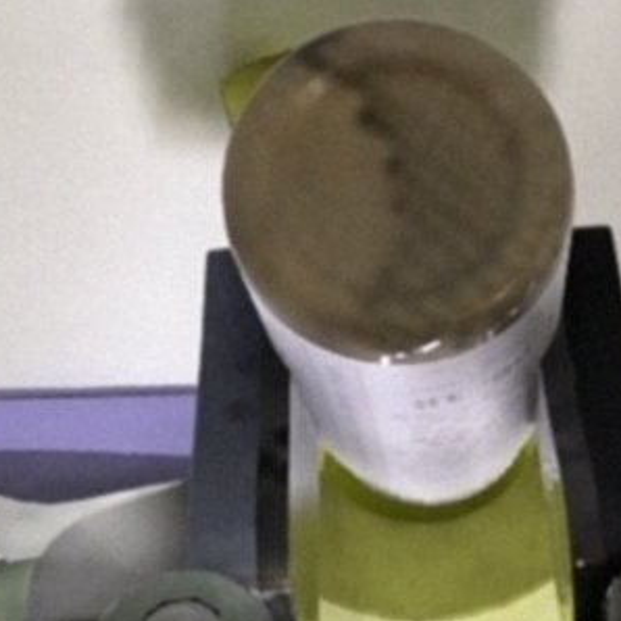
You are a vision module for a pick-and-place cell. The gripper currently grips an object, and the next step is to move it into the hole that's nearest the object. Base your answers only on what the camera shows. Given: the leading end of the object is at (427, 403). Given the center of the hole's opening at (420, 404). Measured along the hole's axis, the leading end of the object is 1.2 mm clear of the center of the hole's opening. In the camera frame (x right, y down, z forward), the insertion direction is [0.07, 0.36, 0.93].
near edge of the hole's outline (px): (428, 523)
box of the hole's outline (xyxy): [301, 289, 541, 523]
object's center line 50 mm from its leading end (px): (411, 273)
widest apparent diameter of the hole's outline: 241 px
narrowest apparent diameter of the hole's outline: 232 px
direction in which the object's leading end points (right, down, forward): [0.08, 0.28, 0.96]
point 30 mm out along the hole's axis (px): (414, 305)
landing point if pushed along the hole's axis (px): (427, 406)
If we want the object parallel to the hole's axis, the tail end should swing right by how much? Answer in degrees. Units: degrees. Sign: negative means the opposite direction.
+1
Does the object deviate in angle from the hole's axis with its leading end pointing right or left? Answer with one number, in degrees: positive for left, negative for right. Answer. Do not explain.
-1
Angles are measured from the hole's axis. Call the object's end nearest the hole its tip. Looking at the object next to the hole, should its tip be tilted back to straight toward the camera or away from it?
Its tip should be tilted back toward the camera.
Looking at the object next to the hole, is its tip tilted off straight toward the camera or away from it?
Its tip is tilted off away from the camera.
